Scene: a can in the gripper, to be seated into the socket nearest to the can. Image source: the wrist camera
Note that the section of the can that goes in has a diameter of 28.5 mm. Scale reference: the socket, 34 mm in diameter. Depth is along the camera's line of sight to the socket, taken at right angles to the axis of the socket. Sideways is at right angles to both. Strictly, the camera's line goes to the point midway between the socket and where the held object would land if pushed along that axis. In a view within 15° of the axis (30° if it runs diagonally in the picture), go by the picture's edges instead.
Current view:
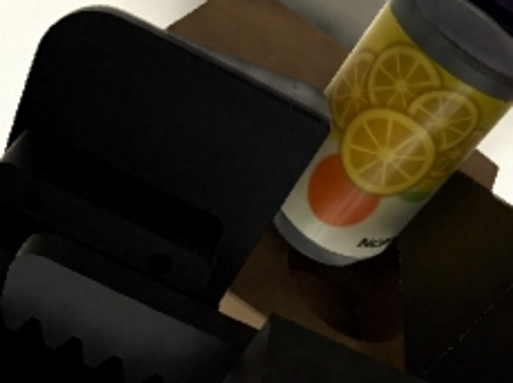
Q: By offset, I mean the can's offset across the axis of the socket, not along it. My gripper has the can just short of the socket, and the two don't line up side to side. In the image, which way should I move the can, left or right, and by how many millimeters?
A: Right, 13.7 mm

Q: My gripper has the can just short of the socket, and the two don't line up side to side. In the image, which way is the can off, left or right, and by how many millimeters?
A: Left, 13.7 mm

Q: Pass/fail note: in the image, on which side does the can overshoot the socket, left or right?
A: Left

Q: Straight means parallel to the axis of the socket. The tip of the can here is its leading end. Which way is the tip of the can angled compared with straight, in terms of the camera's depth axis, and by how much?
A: Toward the camera, 5°

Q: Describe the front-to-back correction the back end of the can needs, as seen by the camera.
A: Leaning toward the camera
